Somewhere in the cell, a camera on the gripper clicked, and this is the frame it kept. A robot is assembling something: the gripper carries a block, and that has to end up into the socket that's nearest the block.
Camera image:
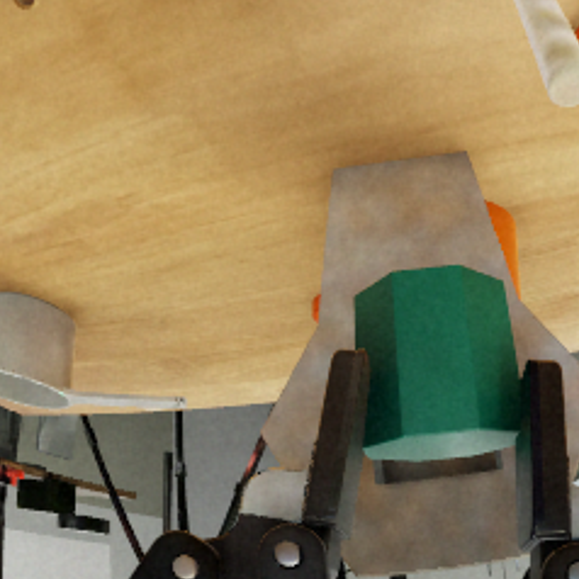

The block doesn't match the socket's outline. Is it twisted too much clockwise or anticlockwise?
clockwise
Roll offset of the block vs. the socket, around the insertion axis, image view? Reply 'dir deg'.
cw 2
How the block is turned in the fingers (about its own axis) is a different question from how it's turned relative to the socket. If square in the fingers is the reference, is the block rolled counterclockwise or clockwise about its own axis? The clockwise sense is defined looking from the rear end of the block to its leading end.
Counterclockwise
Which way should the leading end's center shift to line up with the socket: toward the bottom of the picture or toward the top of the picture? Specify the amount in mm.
Down, 0.8 mm
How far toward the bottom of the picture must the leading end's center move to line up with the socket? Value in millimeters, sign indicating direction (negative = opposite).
0.8
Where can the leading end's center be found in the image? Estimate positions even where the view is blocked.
(439, 391)
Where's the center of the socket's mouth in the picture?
(431, 416)
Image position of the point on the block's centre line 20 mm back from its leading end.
(435, 370)
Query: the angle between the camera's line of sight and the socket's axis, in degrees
13°
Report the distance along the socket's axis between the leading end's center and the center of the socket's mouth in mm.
Unclear from nearly end-on: probably 15 to 34 mm. A side view would settle it.
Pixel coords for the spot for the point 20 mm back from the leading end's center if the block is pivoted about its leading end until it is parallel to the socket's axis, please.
(435, 369)
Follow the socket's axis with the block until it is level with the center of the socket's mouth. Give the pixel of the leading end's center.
(443, 414)
